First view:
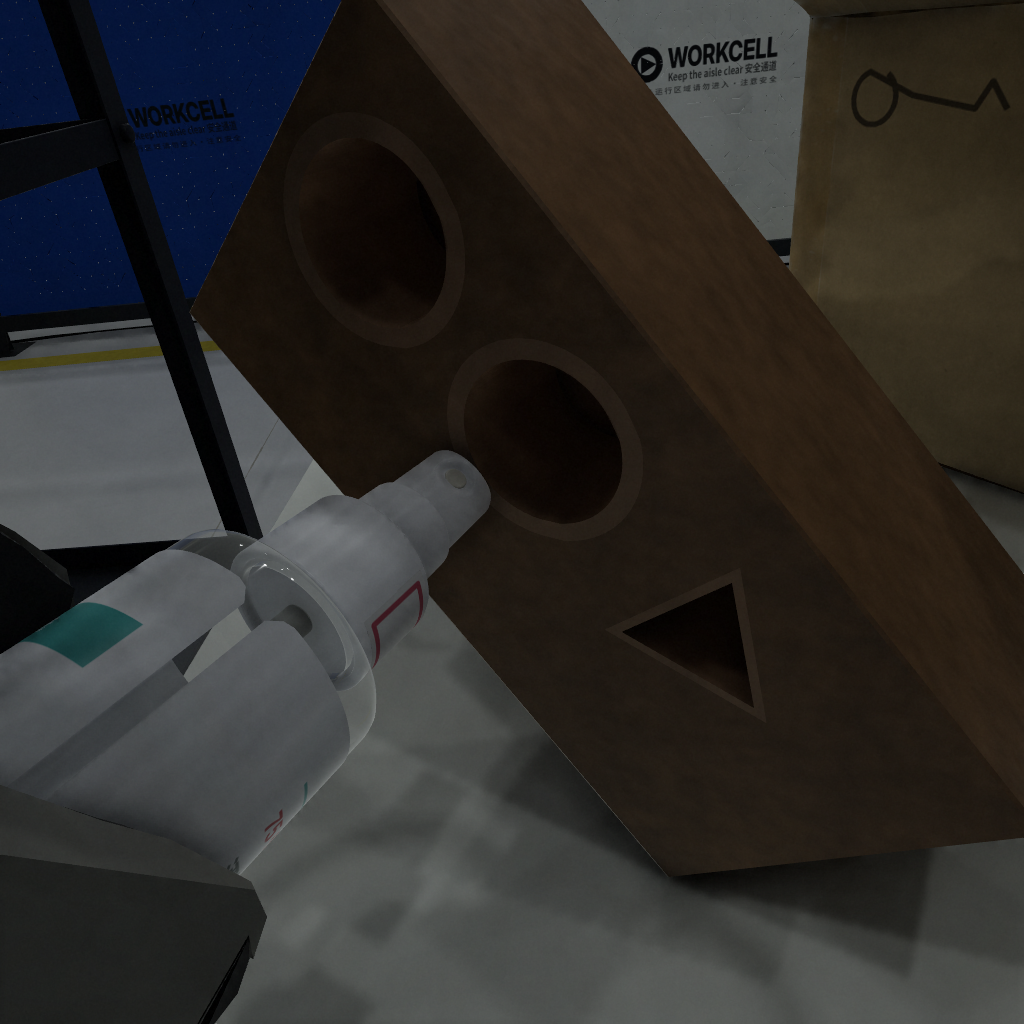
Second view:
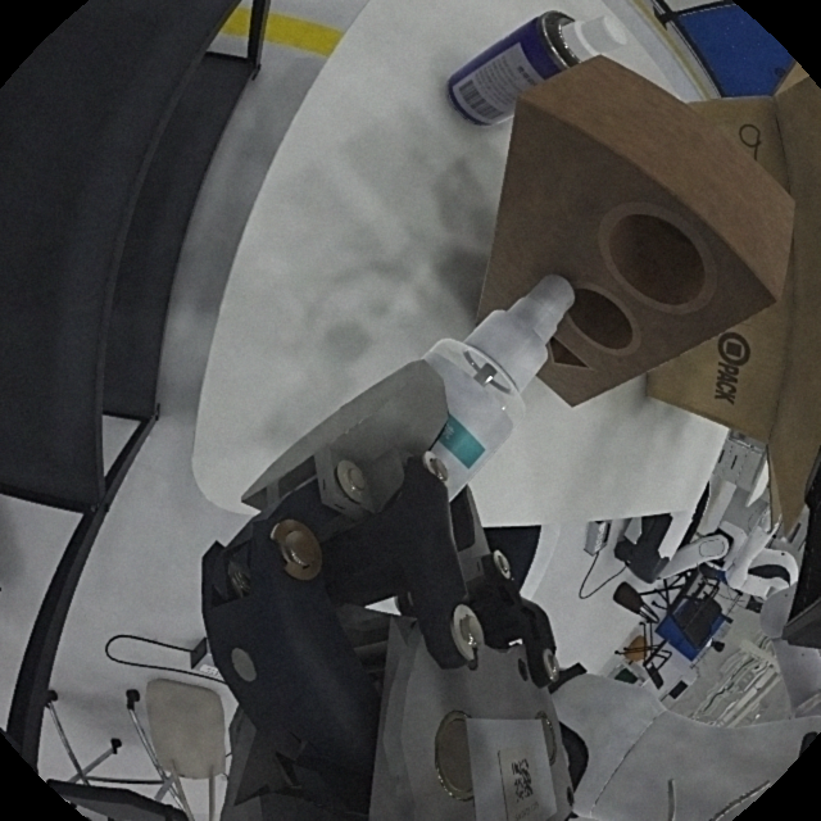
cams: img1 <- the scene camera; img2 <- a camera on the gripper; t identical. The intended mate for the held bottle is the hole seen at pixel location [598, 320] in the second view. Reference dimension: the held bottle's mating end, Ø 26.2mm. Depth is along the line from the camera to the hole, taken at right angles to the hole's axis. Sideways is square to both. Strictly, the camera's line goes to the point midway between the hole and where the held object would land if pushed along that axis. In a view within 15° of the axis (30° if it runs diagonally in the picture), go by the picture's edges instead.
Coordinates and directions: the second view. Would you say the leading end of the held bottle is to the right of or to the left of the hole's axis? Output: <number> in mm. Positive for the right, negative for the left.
-19.1

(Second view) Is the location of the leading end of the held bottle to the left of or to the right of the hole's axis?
left

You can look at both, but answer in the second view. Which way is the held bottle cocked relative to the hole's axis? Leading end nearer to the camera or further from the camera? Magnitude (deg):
0°

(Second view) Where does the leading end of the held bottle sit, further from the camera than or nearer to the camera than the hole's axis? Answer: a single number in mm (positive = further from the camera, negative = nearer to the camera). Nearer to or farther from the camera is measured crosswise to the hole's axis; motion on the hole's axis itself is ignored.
-4.0
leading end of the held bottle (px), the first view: (460, 482)
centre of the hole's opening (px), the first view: (539, 445)
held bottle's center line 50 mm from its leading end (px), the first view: (266, 645)
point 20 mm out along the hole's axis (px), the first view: (476, 501)
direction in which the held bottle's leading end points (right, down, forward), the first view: [0.52, -0.50, 0.69]
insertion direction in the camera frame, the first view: [0.51, -0.50, 0.70]
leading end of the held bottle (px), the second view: (560, 288)
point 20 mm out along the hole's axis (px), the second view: (572, 355)
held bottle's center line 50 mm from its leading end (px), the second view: (478, 382)
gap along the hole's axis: 2.3 mm
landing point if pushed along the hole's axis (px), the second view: (563, 284)
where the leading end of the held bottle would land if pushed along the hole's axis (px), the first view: (467, 476)

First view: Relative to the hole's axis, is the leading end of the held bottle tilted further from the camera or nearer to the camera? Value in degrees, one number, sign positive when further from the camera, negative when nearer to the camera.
-1
